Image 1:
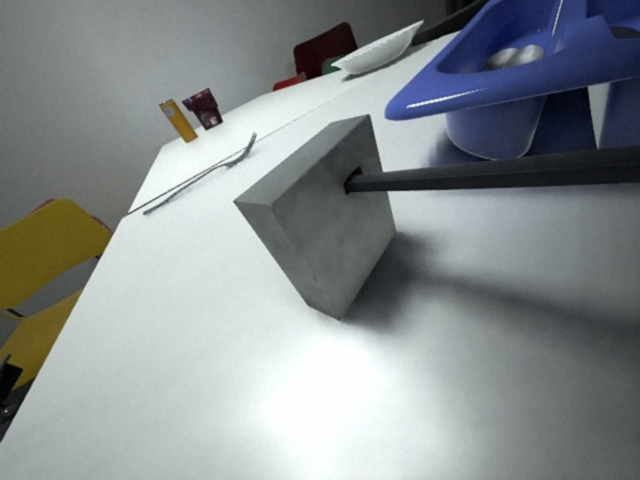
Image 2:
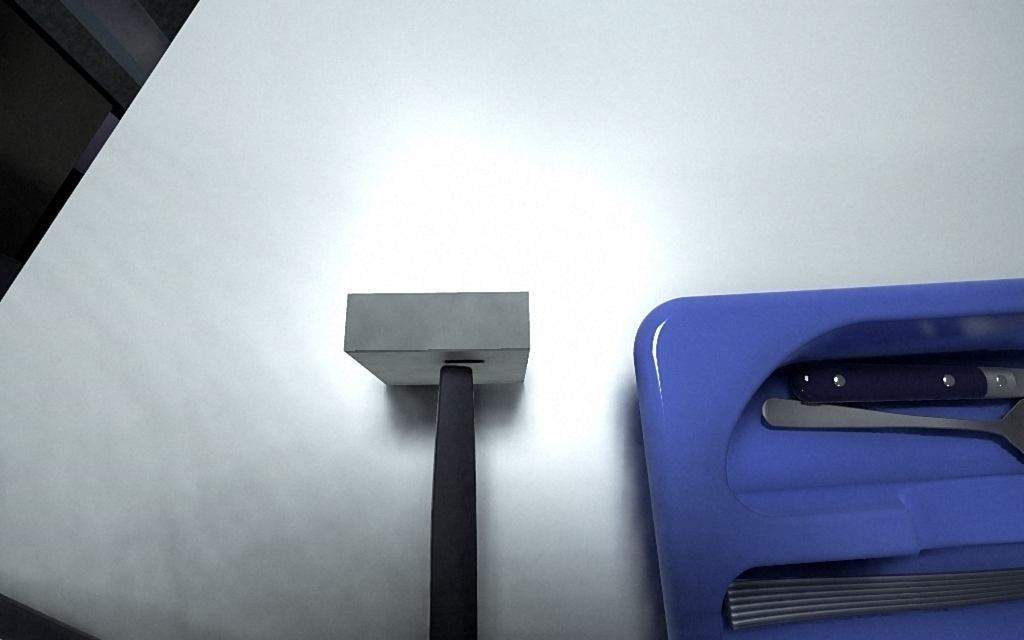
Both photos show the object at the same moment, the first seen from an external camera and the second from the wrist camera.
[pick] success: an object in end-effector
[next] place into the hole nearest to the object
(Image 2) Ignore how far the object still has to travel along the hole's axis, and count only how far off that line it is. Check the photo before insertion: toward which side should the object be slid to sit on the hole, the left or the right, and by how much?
The right, 2.2 mm
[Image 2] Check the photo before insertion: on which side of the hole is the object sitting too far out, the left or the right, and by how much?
The left, 2.2 mm
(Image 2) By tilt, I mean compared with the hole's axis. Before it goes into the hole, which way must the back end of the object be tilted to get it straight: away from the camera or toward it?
The back end must be tilted 4.2° away from the camera.
